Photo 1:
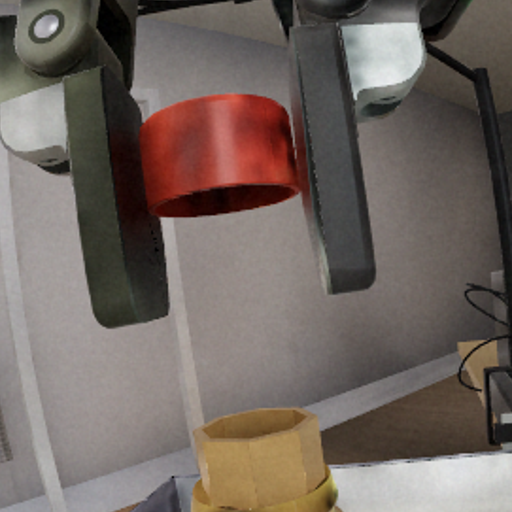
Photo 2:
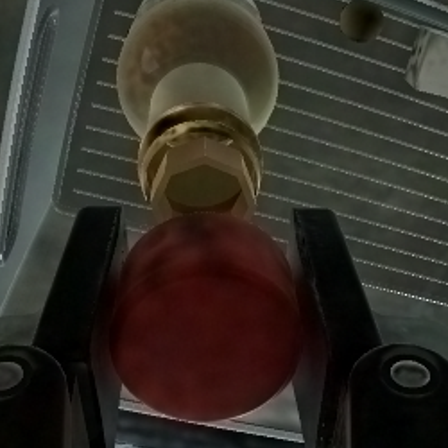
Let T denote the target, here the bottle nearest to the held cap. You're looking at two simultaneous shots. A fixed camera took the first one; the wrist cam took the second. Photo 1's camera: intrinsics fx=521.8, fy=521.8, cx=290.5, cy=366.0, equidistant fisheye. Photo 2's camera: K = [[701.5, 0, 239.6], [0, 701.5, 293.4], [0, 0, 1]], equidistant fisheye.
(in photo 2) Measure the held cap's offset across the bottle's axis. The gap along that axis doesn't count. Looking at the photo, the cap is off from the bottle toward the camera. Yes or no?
Yes
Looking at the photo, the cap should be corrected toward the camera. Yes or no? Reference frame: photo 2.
No
